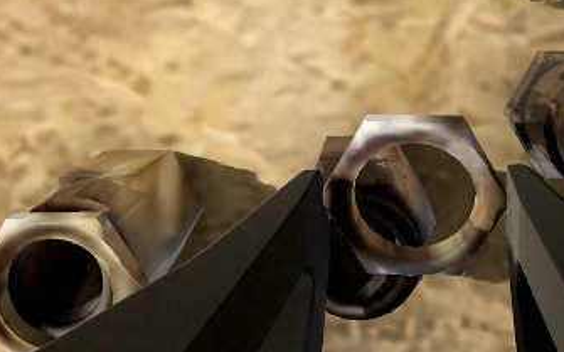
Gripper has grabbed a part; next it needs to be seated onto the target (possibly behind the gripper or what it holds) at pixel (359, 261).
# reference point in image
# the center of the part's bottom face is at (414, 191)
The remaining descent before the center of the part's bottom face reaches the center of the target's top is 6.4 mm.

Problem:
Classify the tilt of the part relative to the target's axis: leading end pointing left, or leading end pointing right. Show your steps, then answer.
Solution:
Leading end at (414, 191)
10 mm back along its center line: (413, 220)
If it were straight, that would be at (419, 210)
The difference has a component of 7.1 px left
At about 6.99 px/mm, that's 7.1 / 6.99 = 1.0 mm
Its rear end leans asin(1.0 / 10) = 6° that way, so its leading end points right
Answer: right

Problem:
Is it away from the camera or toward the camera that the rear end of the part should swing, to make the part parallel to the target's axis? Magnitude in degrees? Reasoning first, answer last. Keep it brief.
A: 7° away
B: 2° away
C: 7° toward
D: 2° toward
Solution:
Leading end at (414, 191)
10 mm back along its center line: (413, 220)
If it were straight, that would be at (419, 210)
The difference has a component of 8.7 px away from the camera
At about 6.77 px/mm, that's 8.7 / 6.77 = 1.3 mm
Its rear end leans asin(1.3 / 10) = 7° that way, so its leading end points toward the camera
Answer: C

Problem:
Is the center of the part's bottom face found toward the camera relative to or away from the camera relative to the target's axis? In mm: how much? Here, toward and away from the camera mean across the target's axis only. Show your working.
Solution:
Leading end at (414, 191), target at (359, 261)
Gap along the axis ≈ 6.4 mm
Pushed straight on, it lands at (411, 181)
Its miss has a component of 74.7 px toward the camera
Scale that way ≈ 5.79 px/mm
Offset = 74.7 / 5.79 = 12.9 mm
Answer: toward, 12.9 mm

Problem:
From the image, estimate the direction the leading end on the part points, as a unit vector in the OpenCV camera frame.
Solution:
[0.08, -0.26, 0.96]

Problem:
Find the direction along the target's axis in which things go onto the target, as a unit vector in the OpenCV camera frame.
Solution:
[-0.01, -0.12, 0.99]

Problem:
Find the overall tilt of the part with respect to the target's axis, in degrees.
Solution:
9°
